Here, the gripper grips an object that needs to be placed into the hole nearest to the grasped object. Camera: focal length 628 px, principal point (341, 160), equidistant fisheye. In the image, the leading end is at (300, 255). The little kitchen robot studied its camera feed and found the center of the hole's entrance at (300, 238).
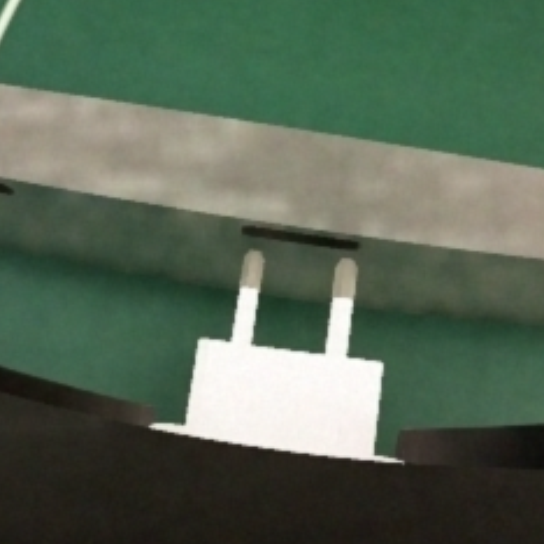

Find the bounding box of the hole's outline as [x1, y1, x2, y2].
[237, 225, 362, 250]
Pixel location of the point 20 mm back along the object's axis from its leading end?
(285, 363)
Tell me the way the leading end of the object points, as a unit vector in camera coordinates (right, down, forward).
[0.12, -0.93, 0.34]
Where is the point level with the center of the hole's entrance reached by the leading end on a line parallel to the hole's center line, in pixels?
(302, 238)
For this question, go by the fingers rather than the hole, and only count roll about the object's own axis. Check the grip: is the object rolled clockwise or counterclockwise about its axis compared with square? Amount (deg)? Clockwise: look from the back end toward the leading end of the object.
18 degrees counterclockwise
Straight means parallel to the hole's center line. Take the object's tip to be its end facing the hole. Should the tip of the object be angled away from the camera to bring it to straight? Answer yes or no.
yes
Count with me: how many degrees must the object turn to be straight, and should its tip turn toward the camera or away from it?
6 degrees, away from the camera.
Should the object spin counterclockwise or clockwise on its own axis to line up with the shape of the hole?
Clockwise
